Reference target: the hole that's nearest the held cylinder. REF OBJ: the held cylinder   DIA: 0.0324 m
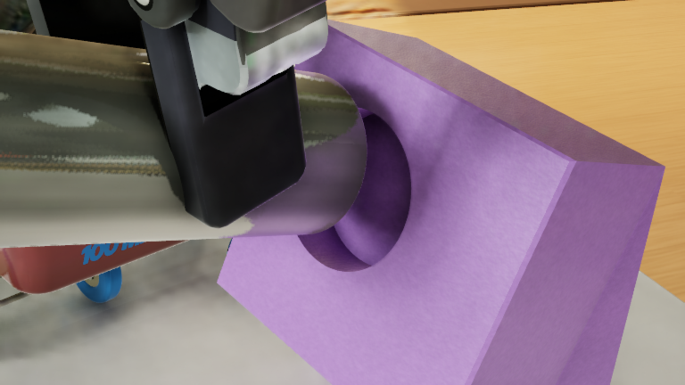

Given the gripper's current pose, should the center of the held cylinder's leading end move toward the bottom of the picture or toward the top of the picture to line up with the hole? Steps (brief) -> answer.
Leading end at (307, 153), hole at (345, 189)
Gap along the axis ≈ 9.4 mm
Pushed straight in, it lands at (338, 155)
Its miss has a component of 33.8 px toward the top of the picture
Scale that way ≈ 4.81 px/mm
Offset = 33.8 / 4.81 = 7.0 mm
=> Down
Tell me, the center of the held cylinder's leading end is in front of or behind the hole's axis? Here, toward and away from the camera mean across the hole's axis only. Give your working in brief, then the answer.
Leading end at (307, 153), hole at (345, 189)
Gap along the axis ≈ 9.4 mm
Pushed straight in, it lands at (338, 155)
Its miss has a component of 7.9 px away from the viewer
Scale that way ≈ 3.6 px/mm
Offset = 7.9 / 3.6 = 2.2 mm
=> Behind
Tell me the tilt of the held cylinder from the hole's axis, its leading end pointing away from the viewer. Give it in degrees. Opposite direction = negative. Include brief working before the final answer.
Leading end at (307, 153)
50 mm back along its center line: (92, 143)
If it were straight, that would be at (94, 142)
The difference has a component of 1.4 px away from the viewer
At about 3.54 px/mm, that's 1.4 / 3.54 = 0.4 mm
Its tail end leans asin(0.4 / 50) = 0° that way
=> 0
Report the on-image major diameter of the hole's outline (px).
165
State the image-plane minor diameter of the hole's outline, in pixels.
123
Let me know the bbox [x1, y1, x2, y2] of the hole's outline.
[287, 107, 411, 271]
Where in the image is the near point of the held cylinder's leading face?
(369, 154)
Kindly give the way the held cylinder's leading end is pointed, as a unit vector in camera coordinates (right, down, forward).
[0.67, 0.00, 0.74]
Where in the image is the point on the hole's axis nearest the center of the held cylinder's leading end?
(314, 188)
